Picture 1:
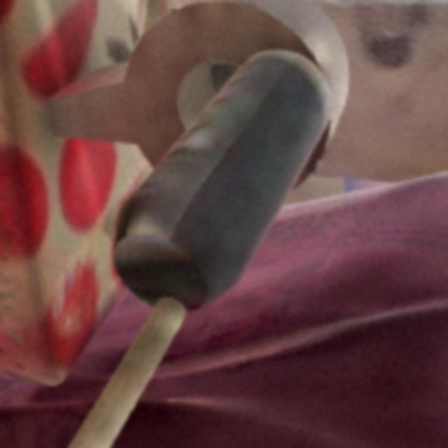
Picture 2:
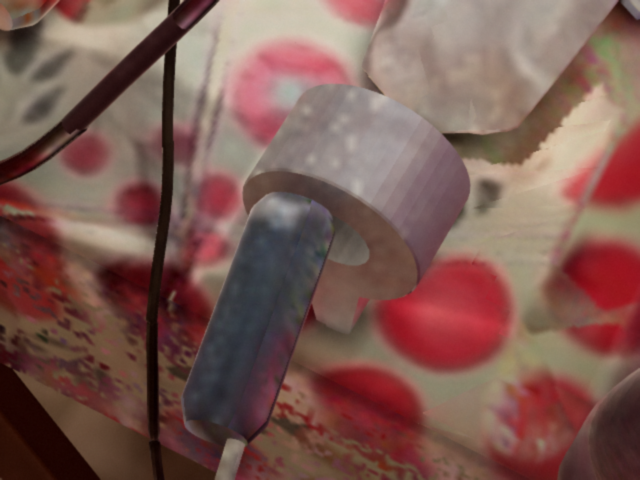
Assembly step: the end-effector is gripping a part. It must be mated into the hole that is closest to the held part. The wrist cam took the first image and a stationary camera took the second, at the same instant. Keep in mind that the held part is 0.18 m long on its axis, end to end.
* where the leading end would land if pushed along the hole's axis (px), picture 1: [294, 80]
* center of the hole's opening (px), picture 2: [329, 236]
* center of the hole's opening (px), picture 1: [223, 108]
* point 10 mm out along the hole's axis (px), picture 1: [210, 122]
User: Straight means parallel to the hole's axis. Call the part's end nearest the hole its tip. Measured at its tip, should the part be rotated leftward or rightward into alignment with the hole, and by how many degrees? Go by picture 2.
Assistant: Rightward, 12.1°
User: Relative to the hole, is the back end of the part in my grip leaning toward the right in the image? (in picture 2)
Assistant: Yes
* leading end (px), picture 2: [299, 206]
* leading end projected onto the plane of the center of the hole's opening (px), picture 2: [308, 191]
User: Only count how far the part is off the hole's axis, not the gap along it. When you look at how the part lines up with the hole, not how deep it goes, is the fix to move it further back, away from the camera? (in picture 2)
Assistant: Yes
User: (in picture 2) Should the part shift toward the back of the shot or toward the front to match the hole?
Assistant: Toward the back
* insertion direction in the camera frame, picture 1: [0.33, -0.38, 0.86]
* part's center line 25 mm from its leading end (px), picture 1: [251, 147]
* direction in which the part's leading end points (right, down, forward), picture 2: [0.29, -0.88, 0.38]
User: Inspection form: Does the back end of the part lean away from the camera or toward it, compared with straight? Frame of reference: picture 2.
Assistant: The back end leans 4.1° away from the camera.
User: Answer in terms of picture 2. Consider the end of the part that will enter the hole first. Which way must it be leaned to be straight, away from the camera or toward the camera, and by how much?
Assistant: Away from the camera, 4.1°
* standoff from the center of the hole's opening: 5.0 mm
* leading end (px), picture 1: [290, 86]
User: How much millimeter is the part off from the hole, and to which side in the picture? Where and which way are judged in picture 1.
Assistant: 16.5 mm to the right
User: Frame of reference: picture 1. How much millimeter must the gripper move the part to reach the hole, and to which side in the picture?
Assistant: 16.5 mm to the left
